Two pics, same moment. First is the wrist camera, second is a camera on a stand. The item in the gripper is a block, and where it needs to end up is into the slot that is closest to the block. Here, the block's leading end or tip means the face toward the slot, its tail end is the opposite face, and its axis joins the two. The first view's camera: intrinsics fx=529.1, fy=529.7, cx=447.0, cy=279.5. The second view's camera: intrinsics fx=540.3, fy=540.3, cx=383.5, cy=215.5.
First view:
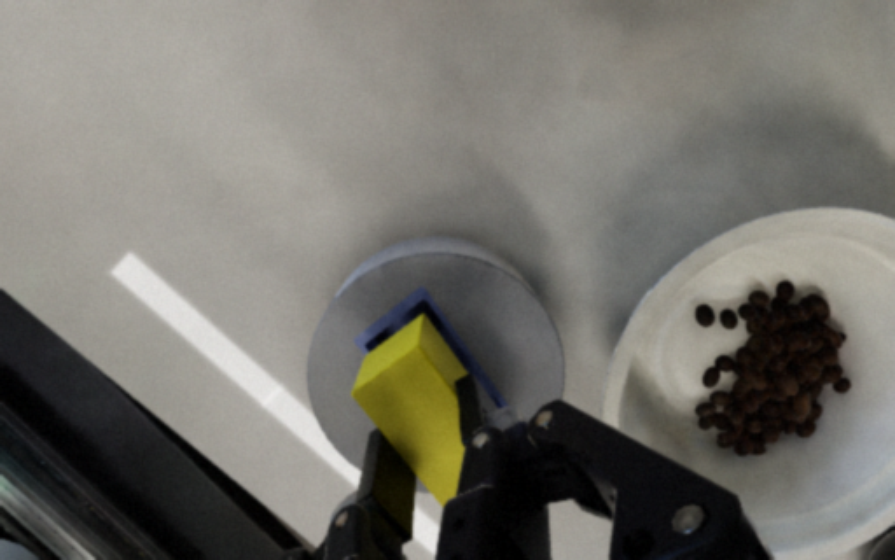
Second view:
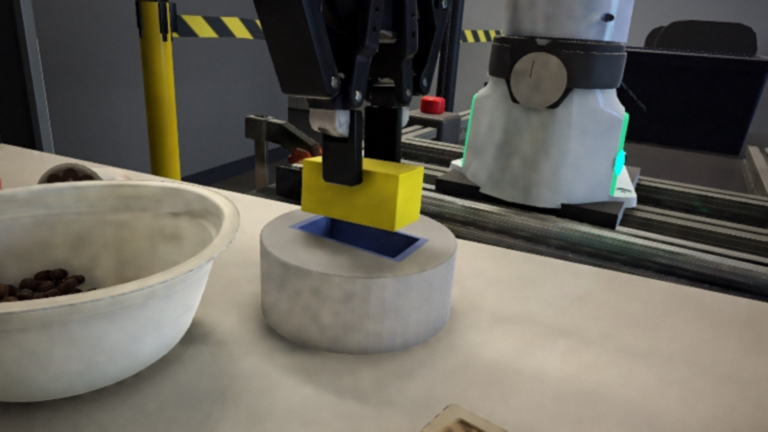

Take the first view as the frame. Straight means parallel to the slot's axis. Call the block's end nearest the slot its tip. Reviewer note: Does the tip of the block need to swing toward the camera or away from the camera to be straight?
The tip needs to swing 5.0° away from the camera.
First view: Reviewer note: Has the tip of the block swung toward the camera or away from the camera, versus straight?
The tip has swung 5.0° toward the camera.
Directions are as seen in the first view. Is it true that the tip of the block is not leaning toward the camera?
No
